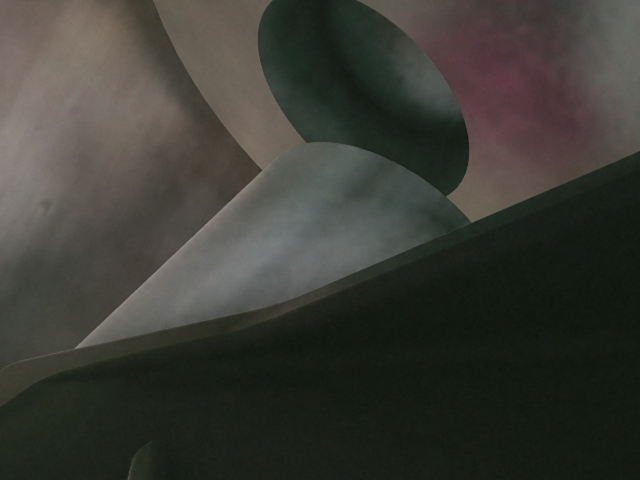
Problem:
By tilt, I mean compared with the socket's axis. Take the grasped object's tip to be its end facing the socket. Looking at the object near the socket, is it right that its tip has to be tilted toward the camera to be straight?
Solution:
Yes

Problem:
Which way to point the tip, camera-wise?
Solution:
Toward the camera.

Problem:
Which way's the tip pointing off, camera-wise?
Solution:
Away from the camera.

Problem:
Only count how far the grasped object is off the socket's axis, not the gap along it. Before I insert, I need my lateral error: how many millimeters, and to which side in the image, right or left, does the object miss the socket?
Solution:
18 mm, right

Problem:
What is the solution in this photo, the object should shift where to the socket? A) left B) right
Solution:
A

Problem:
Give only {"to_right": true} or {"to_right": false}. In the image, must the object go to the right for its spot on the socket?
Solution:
{"to_right": false}
